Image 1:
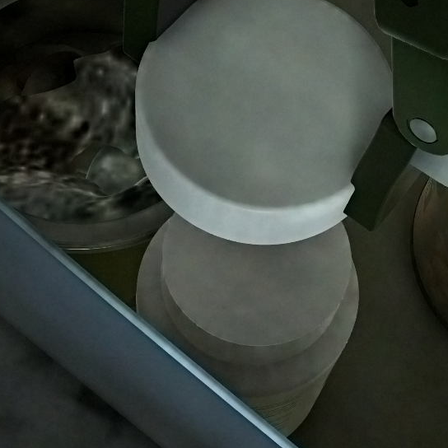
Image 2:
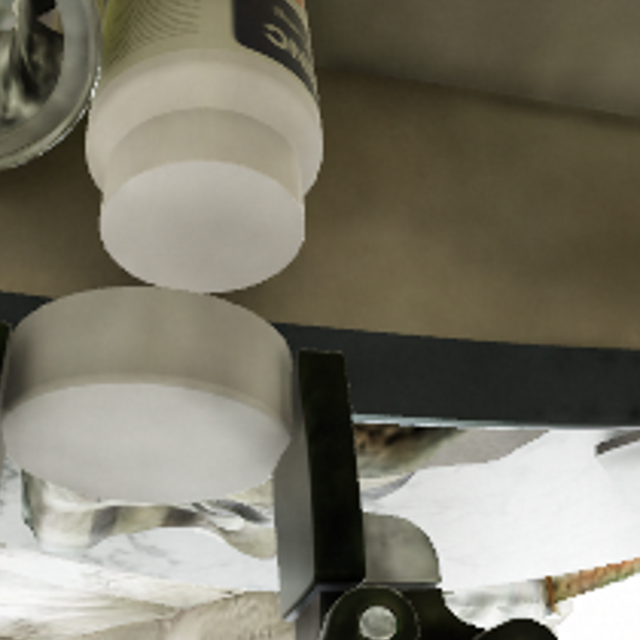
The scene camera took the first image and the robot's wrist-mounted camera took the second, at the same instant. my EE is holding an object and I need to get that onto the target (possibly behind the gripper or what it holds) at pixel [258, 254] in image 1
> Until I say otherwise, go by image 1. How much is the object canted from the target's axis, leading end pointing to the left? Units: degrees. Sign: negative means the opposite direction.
0

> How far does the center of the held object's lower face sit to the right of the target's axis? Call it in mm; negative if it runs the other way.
-5

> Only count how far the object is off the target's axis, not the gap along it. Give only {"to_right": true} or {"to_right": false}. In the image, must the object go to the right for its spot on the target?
{"to_right": true}

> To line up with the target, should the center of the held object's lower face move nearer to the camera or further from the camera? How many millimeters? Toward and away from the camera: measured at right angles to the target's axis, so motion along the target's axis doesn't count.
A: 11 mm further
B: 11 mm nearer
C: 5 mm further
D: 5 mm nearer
B

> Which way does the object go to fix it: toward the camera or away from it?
Toward the camera, 11 mm.

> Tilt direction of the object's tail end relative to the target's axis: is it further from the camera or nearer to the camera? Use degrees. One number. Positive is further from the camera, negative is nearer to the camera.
-1
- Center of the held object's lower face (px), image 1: (261, 131)
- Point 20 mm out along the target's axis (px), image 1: (267, 218)
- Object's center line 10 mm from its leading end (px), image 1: (266, 106)
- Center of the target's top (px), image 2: (202, 233)
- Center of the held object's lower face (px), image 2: (148, 367)
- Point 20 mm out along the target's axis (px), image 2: (199, 316)
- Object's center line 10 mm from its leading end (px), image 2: (145, 421)
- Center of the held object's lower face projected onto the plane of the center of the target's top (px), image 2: (160, 204)
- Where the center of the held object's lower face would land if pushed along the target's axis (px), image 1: (246, 206)
